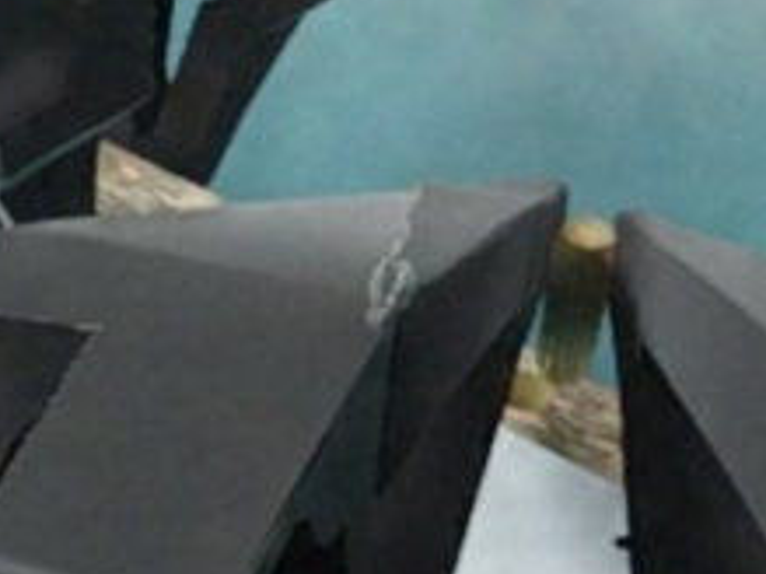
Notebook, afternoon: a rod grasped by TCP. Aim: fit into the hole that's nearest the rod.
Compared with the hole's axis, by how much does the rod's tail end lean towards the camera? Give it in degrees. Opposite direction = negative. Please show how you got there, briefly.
If it were straight, the rod would be seen about 44° from end-on
It's seen about 43° from end-on
Its tail end leans 44 - 43 = 1° towards the camera, so its bottom points away from the camera
Final answer: 1
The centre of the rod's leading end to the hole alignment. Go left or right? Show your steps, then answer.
Bottom at x=560, y=372, hole at x=522, y=390
Gap along the axis ≈ 6.9 mm
Pushed straight in, it lands at x=553, y=405
Its miss has a component of 33.0 px right
Scale that way ≈ 7.1 px/mm
Offset = 33.0 / 7.1 = 4.6 mm
Final answer: Left
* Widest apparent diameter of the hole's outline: 57 px
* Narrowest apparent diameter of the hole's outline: 42 px
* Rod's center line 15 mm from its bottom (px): x=577, y=291
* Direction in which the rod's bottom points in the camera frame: [-0.15, 0.68, 0.72]
